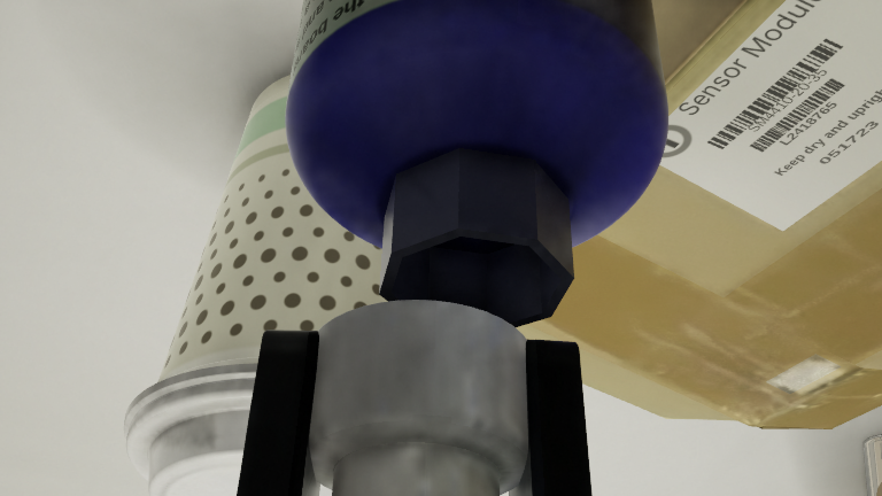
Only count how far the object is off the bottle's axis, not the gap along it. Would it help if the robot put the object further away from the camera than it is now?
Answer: No
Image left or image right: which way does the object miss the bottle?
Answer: Image left
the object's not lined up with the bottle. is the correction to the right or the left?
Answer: to the right
